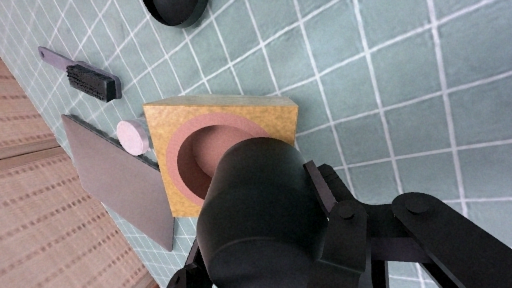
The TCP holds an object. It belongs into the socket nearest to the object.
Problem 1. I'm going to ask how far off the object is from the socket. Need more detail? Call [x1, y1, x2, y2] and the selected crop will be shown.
[170, 0, 450, 280]
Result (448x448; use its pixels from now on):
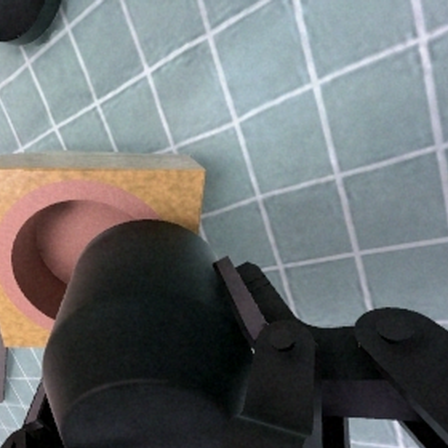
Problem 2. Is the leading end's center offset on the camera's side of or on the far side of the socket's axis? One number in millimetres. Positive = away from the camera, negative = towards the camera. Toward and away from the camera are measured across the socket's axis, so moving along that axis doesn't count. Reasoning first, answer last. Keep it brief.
Leading end at (147, 289), socket at (86, 271)
Gap along the axis ≈ 5.3 mm
Pushed straight in, it lands at (147, 283)
Its miss has a component of 1.6 px away from the camera
Scale that way ≈ 1.61 px/mm
Offset = 1.6 / 1.61 = 1.0 mm
So: 1.0
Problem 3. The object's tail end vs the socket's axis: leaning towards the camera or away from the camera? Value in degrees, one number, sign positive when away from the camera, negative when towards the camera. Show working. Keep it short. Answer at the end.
Leading end at (147, 289)
50 mm back along its center line: (147, 382)
If it were straight, that would be at (149, 383)
The difference has a component of 0.7 px towards the camera
At about 2.11 px/mm, that's 0.7 / 2.11 = 0.3 mm
Its tail end leans asin(0.3 / 50) = 0° that way
So: 0
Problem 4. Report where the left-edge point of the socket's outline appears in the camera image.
(11, 259)
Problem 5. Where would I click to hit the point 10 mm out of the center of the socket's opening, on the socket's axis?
(82, 283)
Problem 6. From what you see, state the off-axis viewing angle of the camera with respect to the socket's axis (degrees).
35°
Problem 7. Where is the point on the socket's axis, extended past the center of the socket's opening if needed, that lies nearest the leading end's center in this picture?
(84, 277)
